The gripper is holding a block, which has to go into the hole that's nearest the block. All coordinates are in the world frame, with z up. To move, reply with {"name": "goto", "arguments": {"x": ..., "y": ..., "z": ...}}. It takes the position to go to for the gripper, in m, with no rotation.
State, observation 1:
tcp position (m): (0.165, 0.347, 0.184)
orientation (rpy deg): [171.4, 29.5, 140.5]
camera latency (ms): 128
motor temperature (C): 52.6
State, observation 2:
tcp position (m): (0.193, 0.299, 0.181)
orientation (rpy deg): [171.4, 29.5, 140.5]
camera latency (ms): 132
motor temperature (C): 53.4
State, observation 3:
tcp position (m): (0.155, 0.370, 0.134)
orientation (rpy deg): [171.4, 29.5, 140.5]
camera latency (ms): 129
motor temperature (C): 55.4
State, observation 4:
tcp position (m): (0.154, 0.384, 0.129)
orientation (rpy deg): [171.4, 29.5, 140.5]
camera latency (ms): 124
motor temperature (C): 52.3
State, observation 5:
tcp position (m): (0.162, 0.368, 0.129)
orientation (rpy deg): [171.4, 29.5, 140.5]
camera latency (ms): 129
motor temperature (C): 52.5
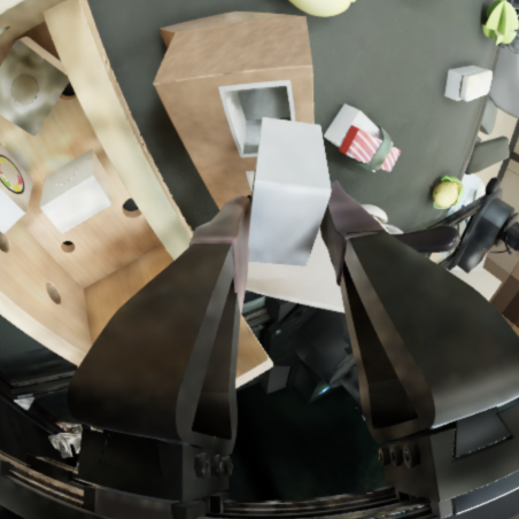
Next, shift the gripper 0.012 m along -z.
{"name": "goto", "arguments": {"x": 0.162, "y": 0.368, "z": 0.117}}
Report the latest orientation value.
[171.4, 29.5, 140.5]
